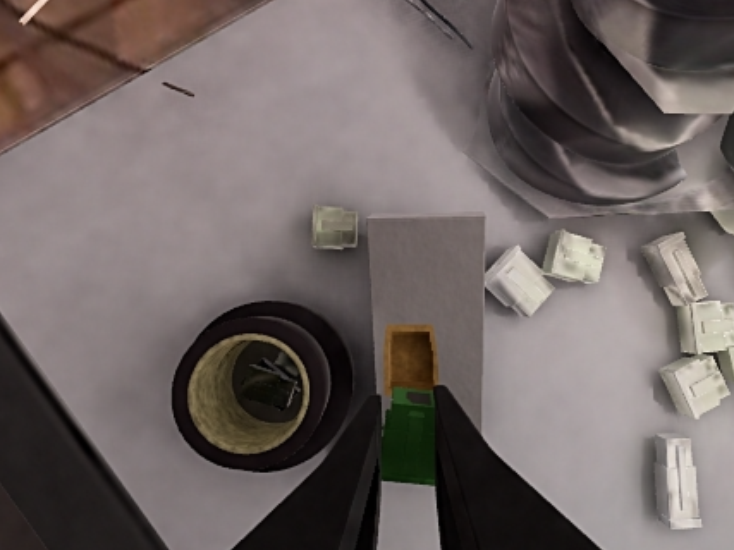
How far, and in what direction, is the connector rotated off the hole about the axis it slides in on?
9.0 degrees clockwise
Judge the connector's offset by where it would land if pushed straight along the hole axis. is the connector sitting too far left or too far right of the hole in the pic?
too far right
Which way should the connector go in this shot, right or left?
It should go left.
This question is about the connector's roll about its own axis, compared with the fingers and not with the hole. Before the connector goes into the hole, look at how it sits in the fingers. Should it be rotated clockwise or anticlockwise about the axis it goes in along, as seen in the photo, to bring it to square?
It should be rotated anticlockwise.
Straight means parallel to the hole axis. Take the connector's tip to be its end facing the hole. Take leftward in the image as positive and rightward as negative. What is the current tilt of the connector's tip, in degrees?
5.3°
